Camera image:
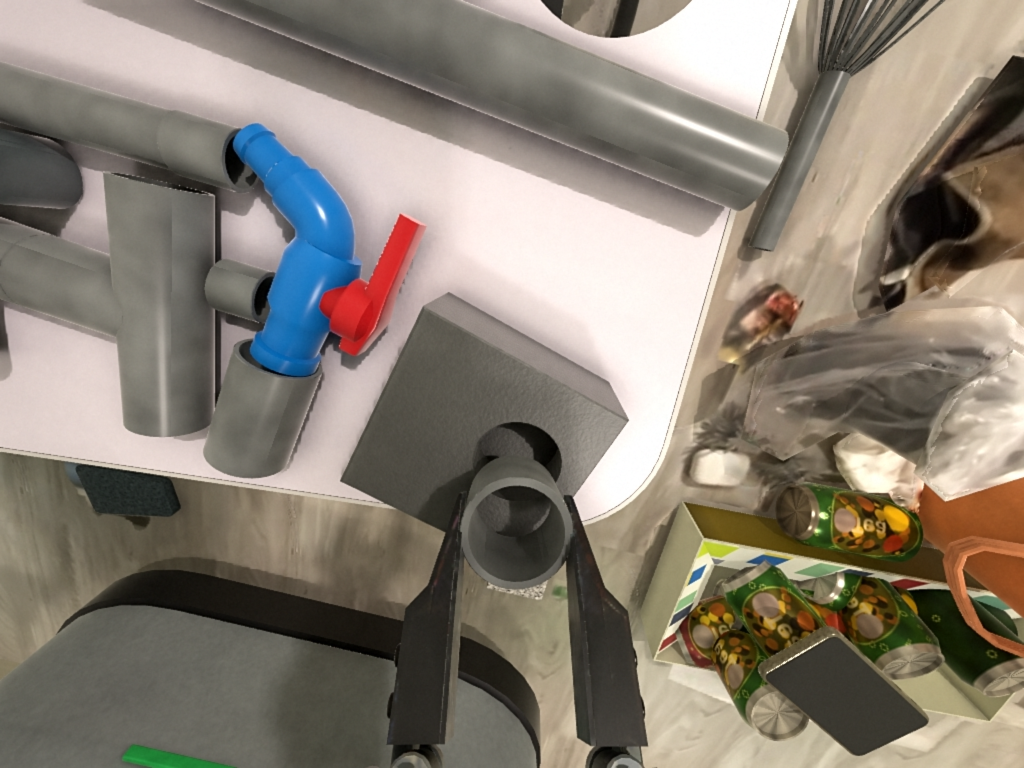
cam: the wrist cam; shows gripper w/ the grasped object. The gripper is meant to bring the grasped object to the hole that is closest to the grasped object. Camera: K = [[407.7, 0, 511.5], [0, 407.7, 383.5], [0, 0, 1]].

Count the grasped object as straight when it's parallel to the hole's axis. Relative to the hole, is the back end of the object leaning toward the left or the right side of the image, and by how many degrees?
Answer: Toward the right side, 3 degrees

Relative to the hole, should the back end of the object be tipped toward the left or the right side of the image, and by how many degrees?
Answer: Toward the left side, 3 degrees

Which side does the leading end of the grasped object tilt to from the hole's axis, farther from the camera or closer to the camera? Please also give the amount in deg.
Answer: 18° farther

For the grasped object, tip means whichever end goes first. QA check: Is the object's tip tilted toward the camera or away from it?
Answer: The tip is tilted 18° away from the camera.

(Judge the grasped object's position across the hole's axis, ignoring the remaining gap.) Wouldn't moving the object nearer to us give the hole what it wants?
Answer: Yes

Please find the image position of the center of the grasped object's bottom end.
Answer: (513, 499)

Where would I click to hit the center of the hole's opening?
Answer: (516, 463)

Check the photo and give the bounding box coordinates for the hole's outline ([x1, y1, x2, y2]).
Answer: [472, 421, 561, 501]

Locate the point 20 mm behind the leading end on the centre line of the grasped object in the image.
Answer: (515, 518)

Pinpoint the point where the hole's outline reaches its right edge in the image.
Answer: (561, 467)

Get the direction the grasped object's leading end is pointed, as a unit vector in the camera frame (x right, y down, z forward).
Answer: [-0.02, -0.02, 1.00]

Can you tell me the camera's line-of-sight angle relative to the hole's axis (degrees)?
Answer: 30

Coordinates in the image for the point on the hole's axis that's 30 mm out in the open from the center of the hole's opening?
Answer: (512, 512)

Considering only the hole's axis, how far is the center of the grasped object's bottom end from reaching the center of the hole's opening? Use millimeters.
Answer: 5.8 mm

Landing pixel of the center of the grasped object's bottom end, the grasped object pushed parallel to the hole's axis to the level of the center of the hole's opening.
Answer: (514, 490)

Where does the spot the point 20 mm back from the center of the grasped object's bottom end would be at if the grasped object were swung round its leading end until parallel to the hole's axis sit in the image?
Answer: (510, 535)
